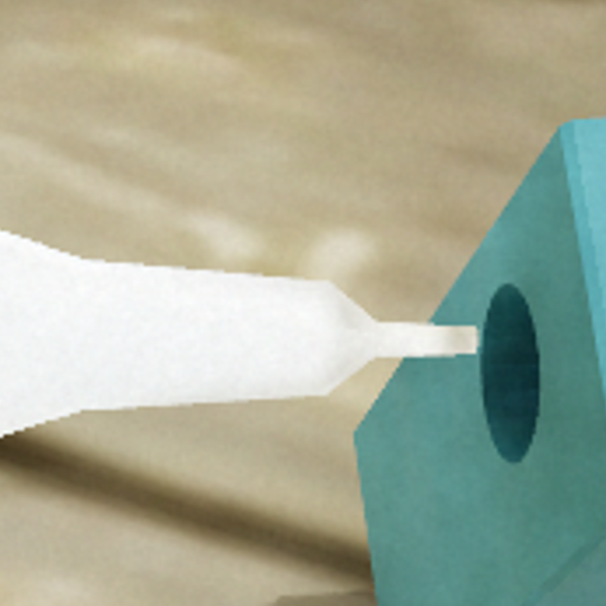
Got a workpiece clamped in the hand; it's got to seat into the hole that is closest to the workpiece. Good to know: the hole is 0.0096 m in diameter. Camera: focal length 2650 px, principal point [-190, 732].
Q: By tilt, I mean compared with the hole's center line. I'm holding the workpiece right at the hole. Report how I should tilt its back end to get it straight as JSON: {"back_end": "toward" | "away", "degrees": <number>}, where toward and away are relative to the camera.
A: {"back_end": "toward", "degrees": 8}
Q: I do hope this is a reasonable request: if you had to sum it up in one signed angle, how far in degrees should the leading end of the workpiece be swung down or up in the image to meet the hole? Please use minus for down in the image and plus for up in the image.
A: +5°
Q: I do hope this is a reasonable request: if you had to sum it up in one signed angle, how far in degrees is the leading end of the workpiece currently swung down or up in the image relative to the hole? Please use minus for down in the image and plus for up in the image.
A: -5°
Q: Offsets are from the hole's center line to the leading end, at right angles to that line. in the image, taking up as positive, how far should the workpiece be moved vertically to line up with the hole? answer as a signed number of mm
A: -1.9 mm
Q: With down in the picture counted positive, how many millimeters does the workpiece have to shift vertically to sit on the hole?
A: 1.9 mm
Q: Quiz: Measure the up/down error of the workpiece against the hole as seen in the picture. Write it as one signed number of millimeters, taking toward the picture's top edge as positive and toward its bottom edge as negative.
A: +1.9 mm
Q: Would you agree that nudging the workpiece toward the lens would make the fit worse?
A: Yes
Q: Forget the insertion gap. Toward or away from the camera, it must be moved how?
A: Away from the camera
